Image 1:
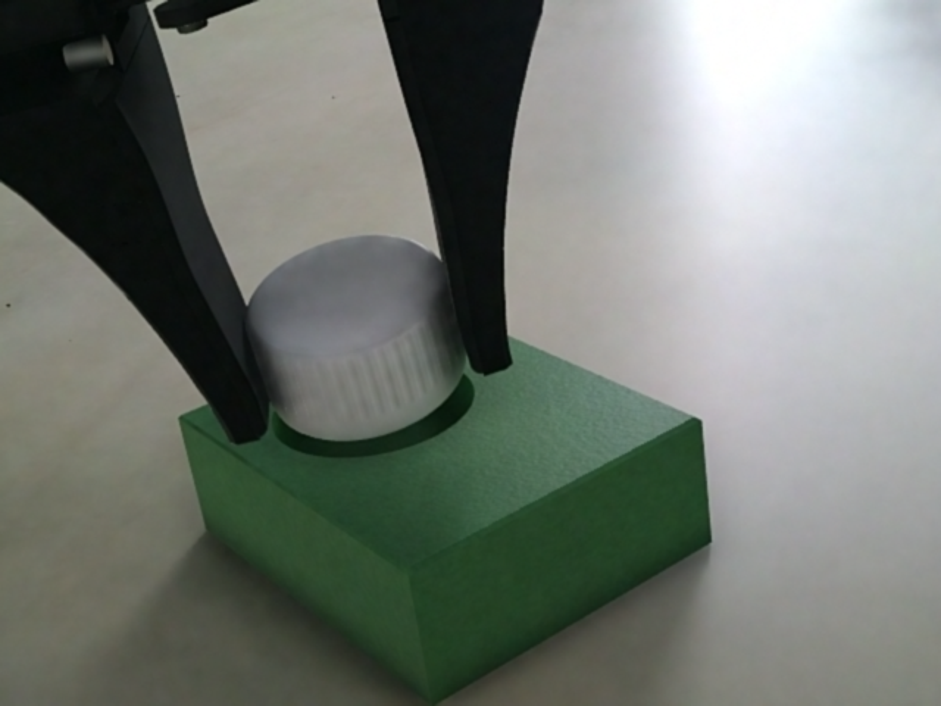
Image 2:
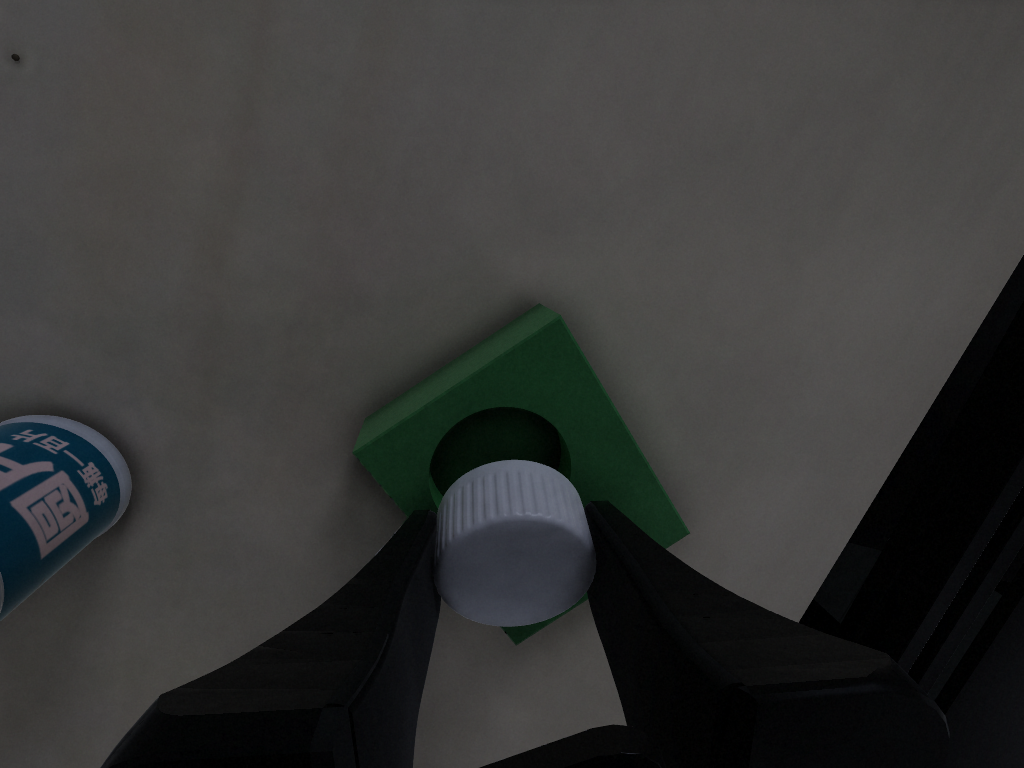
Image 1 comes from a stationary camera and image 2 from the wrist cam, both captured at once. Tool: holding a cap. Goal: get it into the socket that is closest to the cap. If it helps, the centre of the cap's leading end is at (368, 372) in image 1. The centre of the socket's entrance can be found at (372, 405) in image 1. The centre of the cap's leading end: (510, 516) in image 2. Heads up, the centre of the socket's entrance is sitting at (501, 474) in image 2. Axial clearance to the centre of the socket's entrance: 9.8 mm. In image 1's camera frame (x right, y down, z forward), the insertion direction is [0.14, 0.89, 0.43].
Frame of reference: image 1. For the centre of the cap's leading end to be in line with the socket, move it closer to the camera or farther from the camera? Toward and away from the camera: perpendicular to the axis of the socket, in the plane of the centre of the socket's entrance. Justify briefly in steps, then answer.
Image 1: leading end at (368, 372), socket at (372, 405)
Image 2: leading end at (510, 516), socket at (501, 474)
Let g be the gap along the axis, d the offset away from image 1's camera, and s the offset to the right in image 1
s ≈ 0.3 mm
In image 1 it looks 5.8 mm out along the axis: 0.89 g + 0.45 d = 5.8
In image 2 it looks 10.2 mm out along the axis: 0.47 g - 0.87 d + 0.17 s = 10.2
Solving: g = 9.8 mm, d = -6.4 mm
Final answer: farther
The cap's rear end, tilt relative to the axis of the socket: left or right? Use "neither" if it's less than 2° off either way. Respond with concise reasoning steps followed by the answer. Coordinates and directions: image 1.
Leading end at (368, 372)
10 mm back along its center line: (355, 329)
If it were straight, that would be at (359, 321)
The difference has a component of 5.1 px left
At about 5.77 px/mm, that's 5.1 / 5.77 = 0.9 mm
Its rear end leans asin(0.9 / 10) = 5° that way, so its leading end points right
Final answer: left
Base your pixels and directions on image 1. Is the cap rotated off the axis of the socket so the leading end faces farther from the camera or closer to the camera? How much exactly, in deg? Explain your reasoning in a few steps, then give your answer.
If it were straight, the cap would be seen about 64° from end-on
It's seen about 52° from end-on
Its rear end leans 64 - 52 = 12° closer to the camera, so its leading end points farther from the camera
Final answer: farther, 12°
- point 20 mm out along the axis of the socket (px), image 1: (354, 306)
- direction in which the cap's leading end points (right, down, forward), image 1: [0.19, 0.76, 0.62]
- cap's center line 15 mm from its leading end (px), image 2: (515, 565)
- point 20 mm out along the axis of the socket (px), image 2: (513, 515)
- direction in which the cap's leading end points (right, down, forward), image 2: [-0.08, -0.48, 0.87]
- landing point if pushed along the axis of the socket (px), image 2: (504, 496)
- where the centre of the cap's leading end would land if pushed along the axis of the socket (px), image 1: (377, 421)
